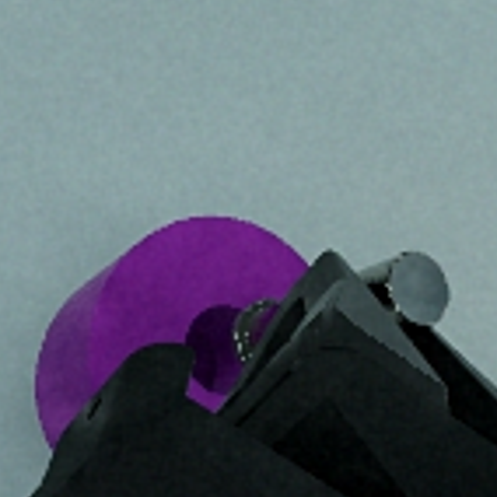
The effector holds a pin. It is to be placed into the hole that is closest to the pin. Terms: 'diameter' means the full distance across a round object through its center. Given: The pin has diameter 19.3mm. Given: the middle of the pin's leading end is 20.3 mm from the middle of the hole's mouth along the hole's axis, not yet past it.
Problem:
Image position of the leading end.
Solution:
(267, 340)
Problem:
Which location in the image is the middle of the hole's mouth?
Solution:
(225, 349)
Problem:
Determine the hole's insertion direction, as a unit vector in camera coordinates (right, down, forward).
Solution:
[-0.47, 0.41, 0.78]
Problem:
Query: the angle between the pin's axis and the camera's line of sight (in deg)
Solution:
27 degrees
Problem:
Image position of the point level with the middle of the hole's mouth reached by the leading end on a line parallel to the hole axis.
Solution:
(232, 353)
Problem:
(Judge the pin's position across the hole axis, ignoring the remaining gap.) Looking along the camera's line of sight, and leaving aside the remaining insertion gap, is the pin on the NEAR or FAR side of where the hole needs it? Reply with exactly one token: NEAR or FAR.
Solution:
FAR
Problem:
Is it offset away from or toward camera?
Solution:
Away
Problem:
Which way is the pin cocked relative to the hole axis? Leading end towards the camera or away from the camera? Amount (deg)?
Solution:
0 degrees
